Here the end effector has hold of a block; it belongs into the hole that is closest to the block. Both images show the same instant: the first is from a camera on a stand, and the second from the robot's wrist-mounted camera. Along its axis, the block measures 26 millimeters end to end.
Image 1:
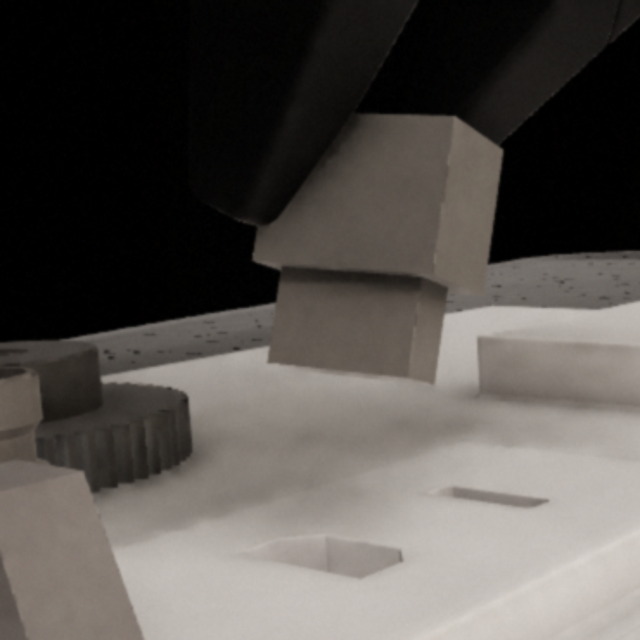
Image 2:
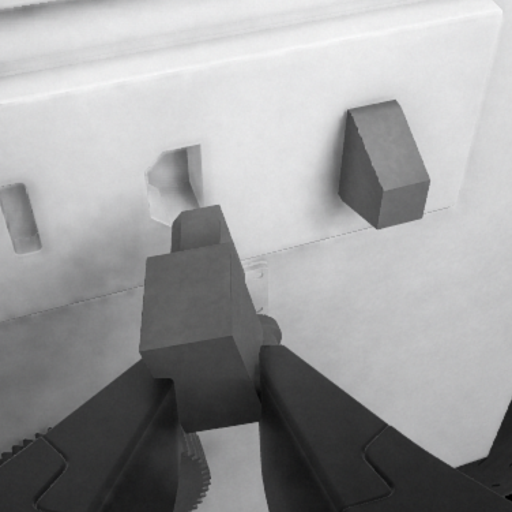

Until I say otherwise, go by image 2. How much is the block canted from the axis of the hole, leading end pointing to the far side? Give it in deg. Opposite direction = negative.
+4
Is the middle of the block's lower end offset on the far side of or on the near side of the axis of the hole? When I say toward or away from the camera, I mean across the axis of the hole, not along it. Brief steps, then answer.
Image 2: leading end at [208, 245], hole at [177, 189]
Image 1: leading end at [355, 374], hole at [326, 552]
Let g be the gap along the axis, d the offset away from image 2's camera, and s the offset to the right in image 2
s ≈ 1.4 mm
In image 2 it looks 9.9 mm out along the axis: 0.7 g + 0.71 d - 0.01 s = 9.9
In image 1 it looks 4.2 mm across the axis (right is positive): -0.83 d - 0.56 s = 4.2
Solving: g = 20.3 mm, d = -6.0 mm
Answer: Near side
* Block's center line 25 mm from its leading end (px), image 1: [389, 140]
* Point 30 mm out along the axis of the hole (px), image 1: [307, 279]
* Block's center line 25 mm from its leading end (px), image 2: [207, 381]
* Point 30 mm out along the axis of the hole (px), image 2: [226, 317]
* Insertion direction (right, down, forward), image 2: [-0.33, -0.66, 0.67]
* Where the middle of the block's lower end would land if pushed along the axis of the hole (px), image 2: [176, 163]
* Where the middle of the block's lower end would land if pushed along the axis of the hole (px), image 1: [367, 561]
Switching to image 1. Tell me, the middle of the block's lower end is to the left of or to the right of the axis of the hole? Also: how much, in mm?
Right, 4.3 mm
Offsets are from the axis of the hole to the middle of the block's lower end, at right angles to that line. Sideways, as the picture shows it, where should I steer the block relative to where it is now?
Further left
